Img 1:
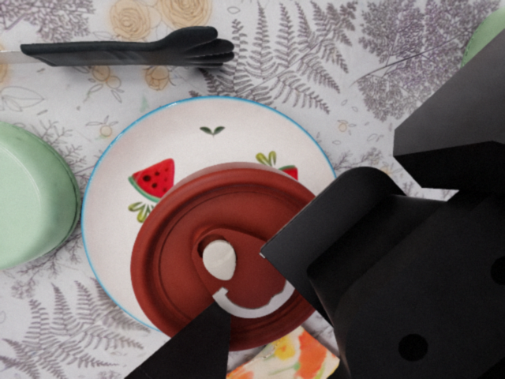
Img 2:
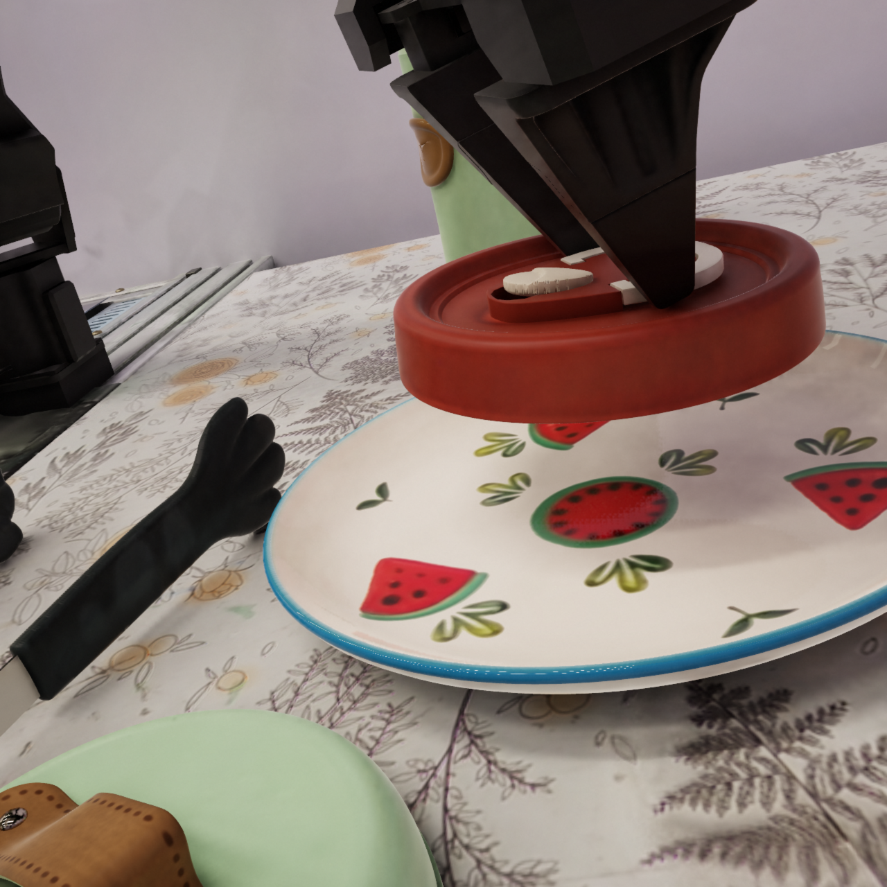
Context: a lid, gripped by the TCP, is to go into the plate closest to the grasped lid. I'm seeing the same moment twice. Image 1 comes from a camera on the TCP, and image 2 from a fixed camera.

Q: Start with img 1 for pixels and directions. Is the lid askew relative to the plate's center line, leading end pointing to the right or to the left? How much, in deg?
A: left, 1°
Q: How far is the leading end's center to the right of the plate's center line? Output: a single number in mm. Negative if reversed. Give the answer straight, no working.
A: +9.4
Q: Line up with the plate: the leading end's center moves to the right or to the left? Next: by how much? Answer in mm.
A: left, 9.4 mm
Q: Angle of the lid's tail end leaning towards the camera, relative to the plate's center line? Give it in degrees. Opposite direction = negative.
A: -4
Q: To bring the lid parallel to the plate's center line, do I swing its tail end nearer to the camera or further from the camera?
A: nearer
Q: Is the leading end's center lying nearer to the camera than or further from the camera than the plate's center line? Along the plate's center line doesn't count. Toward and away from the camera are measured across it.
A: further
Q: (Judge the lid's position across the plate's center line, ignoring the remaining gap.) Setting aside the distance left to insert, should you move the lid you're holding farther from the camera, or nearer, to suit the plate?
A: Nearer
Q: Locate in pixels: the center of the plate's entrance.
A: (225, 233)
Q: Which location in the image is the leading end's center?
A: (240, 252)
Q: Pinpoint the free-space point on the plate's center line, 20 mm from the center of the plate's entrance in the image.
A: (225, 245)
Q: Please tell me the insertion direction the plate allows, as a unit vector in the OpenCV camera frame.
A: [-0.14, -0.18, 0.97]
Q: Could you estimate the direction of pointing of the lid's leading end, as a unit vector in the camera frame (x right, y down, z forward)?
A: [-0.16, -0.25, 0.96]
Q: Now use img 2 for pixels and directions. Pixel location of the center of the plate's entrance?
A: (609, 450)
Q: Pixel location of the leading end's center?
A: (604, 338)
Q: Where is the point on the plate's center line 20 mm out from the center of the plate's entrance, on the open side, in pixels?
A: (597, 386)
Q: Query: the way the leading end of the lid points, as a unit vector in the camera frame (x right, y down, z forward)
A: [0.16, 0.90, 0.40]
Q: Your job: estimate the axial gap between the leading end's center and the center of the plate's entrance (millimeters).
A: 30.6 mm
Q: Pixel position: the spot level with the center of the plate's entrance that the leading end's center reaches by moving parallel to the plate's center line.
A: (621, 436)
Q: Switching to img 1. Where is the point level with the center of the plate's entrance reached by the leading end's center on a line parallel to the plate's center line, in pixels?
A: (237, 233)
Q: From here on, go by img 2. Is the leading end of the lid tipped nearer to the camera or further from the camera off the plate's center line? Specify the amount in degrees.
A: further, 1°
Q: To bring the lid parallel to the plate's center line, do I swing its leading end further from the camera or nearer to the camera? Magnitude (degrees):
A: nearer, 1°
